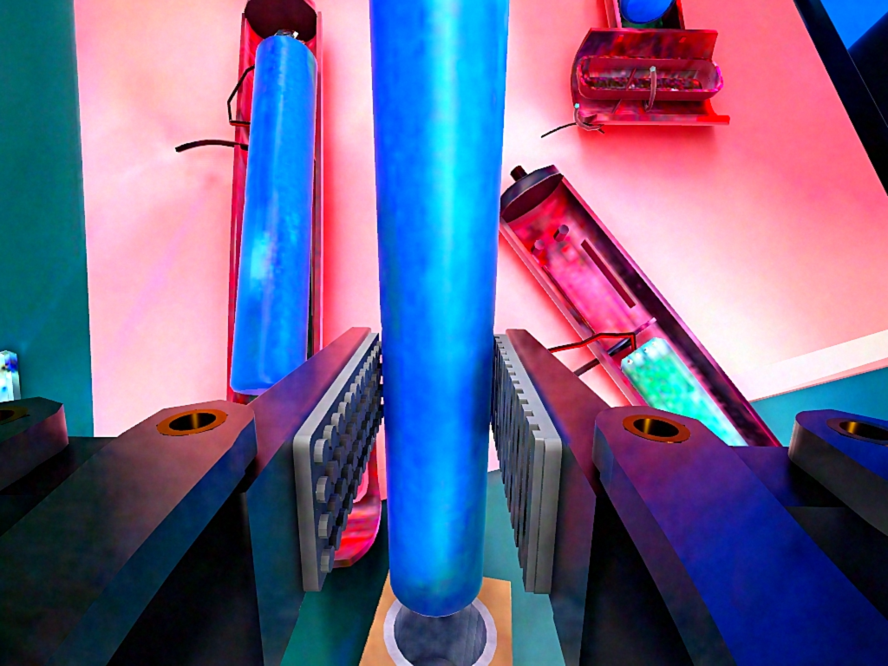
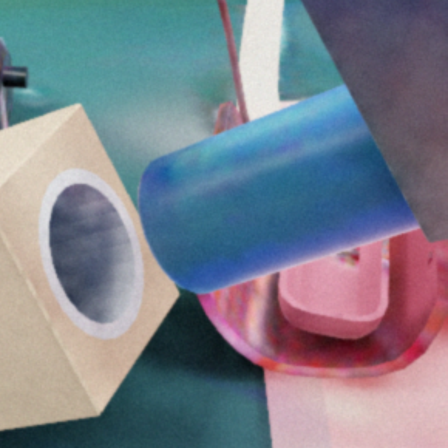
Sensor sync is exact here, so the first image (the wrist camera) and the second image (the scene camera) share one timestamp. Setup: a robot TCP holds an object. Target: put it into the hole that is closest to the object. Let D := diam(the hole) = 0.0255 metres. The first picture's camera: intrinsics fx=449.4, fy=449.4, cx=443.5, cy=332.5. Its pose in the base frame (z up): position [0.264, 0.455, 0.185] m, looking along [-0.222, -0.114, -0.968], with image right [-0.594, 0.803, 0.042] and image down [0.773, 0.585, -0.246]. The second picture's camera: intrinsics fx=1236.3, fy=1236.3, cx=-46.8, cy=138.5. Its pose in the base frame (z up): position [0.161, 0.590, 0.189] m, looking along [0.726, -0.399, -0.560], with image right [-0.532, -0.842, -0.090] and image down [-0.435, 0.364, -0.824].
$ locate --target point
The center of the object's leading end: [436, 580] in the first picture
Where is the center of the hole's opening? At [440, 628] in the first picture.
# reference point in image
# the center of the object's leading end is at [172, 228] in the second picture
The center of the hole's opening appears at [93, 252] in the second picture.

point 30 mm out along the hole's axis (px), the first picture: [450, 537]
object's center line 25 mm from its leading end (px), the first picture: [436, 502]
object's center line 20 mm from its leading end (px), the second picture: [275, 192]
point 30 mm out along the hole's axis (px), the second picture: [240, 215]
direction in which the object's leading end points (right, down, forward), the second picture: [-0.74, 0.34, 0.58]
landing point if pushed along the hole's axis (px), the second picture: [99, 246]
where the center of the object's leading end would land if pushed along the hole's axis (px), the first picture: [431, 626]

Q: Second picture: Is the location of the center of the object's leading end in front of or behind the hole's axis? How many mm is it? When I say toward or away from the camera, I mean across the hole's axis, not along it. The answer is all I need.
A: 2.4 mm behind

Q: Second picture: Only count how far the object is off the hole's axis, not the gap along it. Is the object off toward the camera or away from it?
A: away

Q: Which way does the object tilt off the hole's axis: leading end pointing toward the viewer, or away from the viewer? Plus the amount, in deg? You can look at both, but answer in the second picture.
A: 3 degrees toward

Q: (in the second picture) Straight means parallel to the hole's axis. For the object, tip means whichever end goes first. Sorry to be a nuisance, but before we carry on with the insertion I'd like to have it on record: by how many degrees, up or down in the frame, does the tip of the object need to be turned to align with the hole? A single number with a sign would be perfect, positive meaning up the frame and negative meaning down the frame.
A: +5°

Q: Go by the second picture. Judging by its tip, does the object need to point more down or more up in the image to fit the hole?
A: up

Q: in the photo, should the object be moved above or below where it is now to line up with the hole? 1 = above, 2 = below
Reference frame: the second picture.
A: 2

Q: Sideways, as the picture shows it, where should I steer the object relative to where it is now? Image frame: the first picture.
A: Further right
